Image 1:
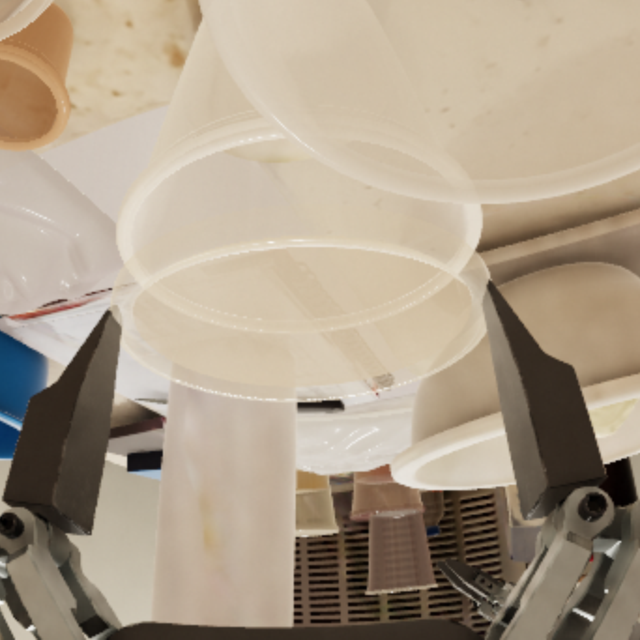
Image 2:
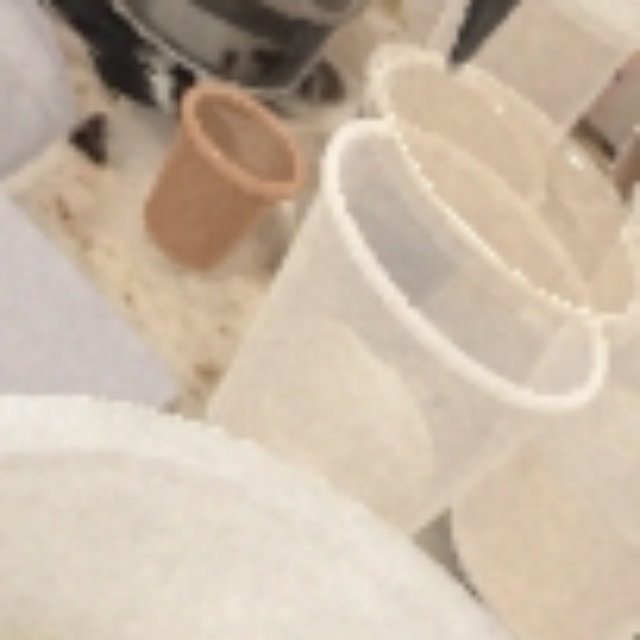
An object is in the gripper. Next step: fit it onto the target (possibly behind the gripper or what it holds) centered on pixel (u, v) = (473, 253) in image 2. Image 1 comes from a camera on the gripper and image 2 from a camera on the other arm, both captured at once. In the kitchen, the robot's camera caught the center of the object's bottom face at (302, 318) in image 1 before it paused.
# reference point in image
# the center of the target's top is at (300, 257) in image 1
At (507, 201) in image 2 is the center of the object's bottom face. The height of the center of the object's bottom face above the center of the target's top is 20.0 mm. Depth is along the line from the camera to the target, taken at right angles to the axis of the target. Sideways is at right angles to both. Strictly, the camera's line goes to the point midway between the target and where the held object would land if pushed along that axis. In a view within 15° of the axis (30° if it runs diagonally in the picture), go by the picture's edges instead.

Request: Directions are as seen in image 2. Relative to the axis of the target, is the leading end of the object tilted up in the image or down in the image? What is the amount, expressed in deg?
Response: down, 0.9°
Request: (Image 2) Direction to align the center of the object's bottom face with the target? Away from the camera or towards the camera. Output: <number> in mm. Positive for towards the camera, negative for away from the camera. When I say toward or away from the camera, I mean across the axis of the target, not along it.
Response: -1
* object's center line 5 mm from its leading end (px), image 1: (303, 334)
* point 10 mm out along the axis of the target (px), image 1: (302, 286)
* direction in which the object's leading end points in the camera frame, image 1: [-0.01, -0.78, 0.63]
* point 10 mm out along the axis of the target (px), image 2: (492, 228)
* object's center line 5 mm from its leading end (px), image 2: (516, 188)
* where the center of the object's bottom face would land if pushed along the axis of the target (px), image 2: (471, 252)
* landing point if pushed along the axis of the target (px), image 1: (299, 259)
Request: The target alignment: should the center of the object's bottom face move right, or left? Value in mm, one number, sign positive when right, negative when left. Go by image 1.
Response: 0
